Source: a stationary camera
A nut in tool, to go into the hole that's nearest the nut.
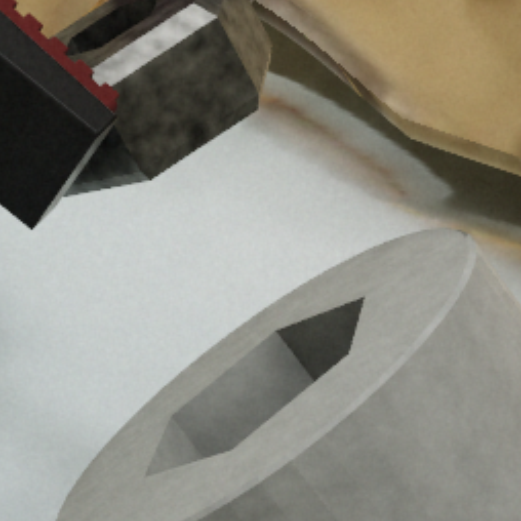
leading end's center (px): (168, 129)
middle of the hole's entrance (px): (254, 386)
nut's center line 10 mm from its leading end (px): (131, 63)
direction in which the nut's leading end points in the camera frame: [0.49, 0.79, 0.36]
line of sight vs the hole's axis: 75°
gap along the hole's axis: 30 mm
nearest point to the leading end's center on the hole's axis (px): (109, 197)
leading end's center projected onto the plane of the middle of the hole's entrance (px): (304, 310)
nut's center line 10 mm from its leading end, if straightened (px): (121, 67)

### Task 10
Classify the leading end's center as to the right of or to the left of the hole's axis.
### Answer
right

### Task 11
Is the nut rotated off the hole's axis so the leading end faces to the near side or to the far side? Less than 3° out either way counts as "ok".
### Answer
far side

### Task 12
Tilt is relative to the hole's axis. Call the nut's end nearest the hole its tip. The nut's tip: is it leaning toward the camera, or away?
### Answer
away

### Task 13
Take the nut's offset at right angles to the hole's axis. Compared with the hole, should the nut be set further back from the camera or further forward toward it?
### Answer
Further forward

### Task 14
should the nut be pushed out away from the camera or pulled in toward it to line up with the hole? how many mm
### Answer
pulled in toward the camera, 16 mm
